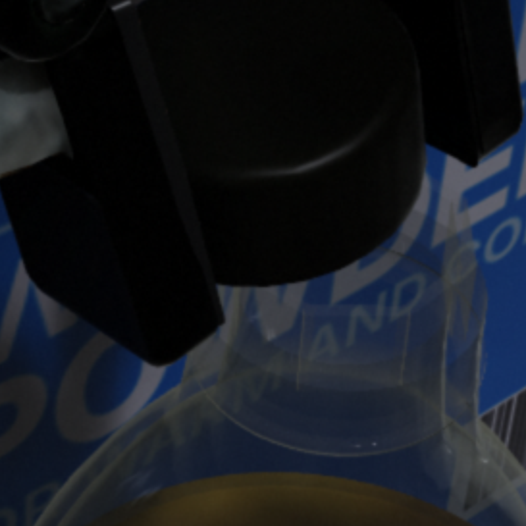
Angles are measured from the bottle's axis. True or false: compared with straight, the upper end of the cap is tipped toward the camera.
True

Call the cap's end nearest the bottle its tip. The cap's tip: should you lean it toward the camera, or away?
toward

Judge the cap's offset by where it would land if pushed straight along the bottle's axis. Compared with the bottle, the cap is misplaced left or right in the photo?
Left

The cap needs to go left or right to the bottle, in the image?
Right

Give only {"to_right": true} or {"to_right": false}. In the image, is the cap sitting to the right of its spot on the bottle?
{"to_right": false}

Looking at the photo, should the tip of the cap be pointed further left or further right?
It should be pointed further left.

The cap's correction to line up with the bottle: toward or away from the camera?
Toward

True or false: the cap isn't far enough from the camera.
False

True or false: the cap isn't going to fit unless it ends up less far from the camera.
True
